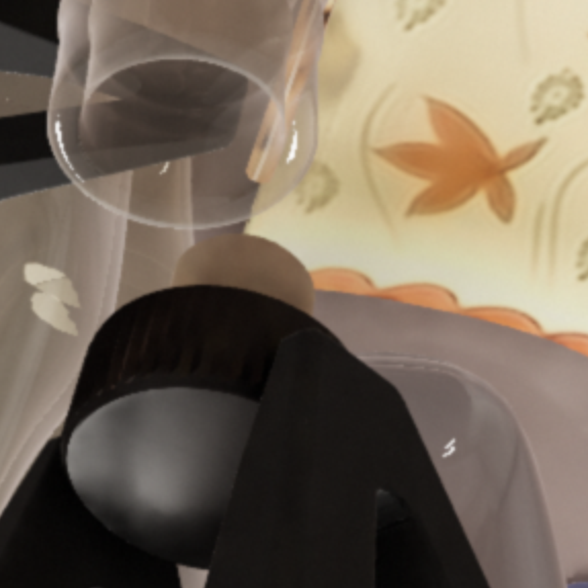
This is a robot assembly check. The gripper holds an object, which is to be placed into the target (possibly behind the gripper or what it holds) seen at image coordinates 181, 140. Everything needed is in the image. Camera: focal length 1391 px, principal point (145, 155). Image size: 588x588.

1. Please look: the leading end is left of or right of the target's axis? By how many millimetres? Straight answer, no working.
Right, 8 mm
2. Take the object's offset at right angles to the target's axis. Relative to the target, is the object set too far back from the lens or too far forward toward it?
Too far back from the lens, 8 mm.
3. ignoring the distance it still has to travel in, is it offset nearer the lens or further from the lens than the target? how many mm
further from the lens, 8 mm
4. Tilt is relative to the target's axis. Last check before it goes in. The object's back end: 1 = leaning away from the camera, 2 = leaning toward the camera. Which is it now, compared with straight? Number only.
2
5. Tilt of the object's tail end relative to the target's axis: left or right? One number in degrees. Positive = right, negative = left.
-6
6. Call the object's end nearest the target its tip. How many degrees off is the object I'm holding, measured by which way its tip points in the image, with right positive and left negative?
6°
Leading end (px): (244, 282)
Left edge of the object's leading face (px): (173, 272)
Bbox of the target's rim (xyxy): [78, 60, 286, 211]
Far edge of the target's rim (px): (179, 211)
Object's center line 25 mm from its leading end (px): (208, 464)
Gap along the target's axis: 13 mm
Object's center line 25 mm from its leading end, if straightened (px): (237, 484)
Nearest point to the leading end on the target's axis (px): (174, 227)
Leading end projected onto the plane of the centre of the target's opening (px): (247, 195)
